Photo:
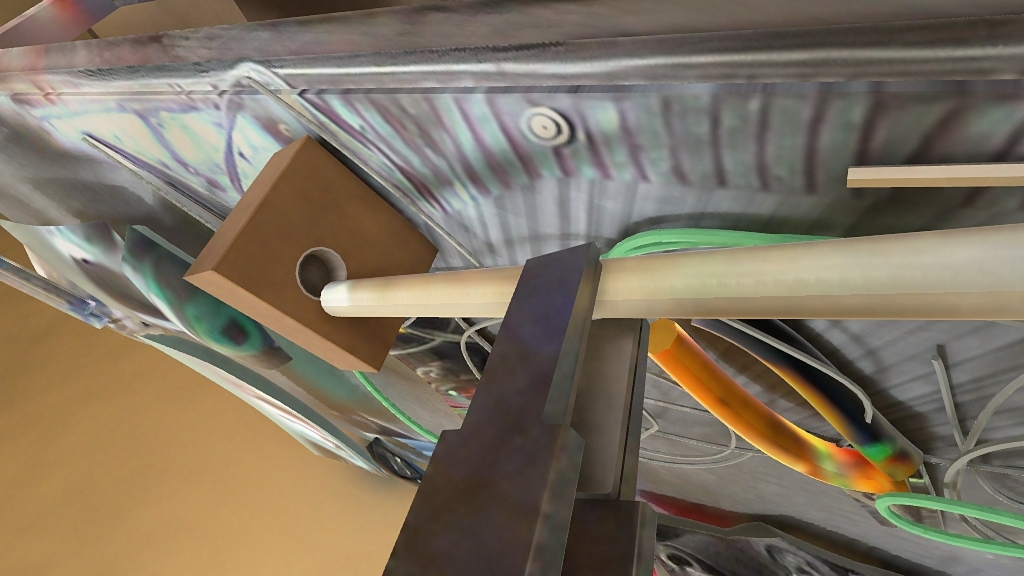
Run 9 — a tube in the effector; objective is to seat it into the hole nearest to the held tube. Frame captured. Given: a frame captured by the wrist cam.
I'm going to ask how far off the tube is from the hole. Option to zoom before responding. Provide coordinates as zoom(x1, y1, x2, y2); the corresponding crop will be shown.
zoom(250, 230, 430, 410)
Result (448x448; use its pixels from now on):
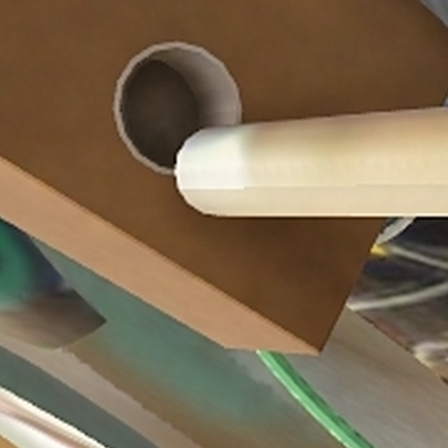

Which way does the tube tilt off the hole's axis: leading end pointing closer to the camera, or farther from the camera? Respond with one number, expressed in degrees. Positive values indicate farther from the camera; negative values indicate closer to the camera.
-1

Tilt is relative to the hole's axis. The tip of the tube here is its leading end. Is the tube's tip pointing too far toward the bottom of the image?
No

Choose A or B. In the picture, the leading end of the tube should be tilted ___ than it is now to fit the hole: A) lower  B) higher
A

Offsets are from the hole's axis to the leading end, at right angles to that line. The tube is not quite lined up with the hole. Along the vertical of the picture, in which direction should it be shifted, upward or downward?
Upward

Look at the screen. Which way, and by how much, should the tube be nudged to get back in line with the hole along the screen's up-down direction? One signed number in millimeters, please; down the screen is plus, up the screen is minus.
-11.1 mm

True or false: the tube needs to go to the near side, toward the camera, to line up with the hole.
True

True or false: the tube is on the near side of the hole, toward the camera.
False
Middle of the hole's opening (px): (180, 109)
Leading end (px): (214, 170)
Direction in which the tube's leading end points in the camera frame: [-0.74, 0.03, 0.67]
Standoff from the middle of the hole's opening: 2.2 mm
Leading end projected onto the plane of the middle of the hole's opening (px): (208, 171)
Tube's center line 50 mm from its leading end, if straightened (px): (390, 152)
